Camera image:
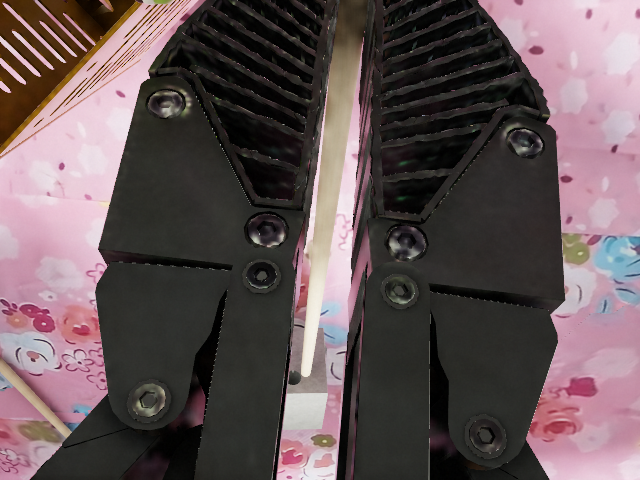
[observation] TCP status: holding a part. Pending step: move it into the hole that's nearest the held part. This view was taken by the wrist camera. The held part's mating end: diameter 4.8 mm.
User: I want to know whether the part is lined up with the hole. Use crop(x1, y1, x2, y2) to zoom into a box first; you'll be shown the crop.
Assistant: crop(260, 320, 360, 420)
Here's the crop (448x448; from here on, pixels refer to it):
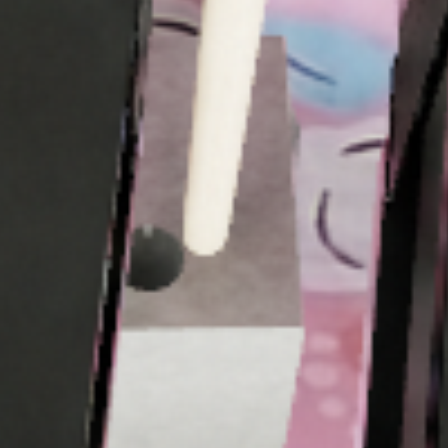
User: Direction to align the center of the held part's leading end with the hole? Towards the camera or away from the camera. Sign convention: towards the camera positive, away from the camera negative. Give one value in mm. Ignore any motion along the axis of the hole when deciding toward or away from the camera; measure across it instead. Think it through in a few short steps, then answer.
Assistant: Leading end at (204, 238), hole at (148, 258)
Gap along the axis ≈ 1.6 mm
Pushed straight in, it lands at (203, 245)
Its miss has a component of 17.0 px away from the camera
Scale that way ≈ 8.88 px/mm
Offset = 17.0 / 8.88 = 1.9 mm
Answer: 1.9
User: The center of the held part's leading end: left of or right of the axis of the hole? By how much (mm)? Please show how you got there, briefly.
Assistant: Leading end at (204, 238), hole at (148, 258)
Gap along the axis ≈ 1.6 mm
Pushed straight in, it lands at (203, 245)
Its miss has a component of 53.7 px right
Scale that way ≈ 9.68 px/mm
Offset = 53.7 / 9.68 = 5.5 mm
Answer: Right, 5.5 mm
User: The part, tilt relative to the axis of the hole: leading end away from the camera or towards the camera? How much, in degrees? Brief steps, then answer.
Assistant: Leading end at (204, 238)
30 mm back along its center line: (220, 110)
If it were straight, that would be at (219, 92)
The difference has a component of 17.5 px towards the camera
At about 9.35 px/mm, that's 17.5 / 9.35 = 1.9 mm
Its back end leans asin(1.9 / 30) = 4° that way, so its leading end points away from the camera
Answer: Away, 4°
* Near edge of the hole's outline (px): (145, 291)
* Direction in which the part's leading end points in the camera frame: [-0.07, 0.58, 0.81]
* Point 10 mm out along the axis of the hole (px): (151, 212)
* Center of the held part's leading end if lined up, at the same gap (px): (149, 251)
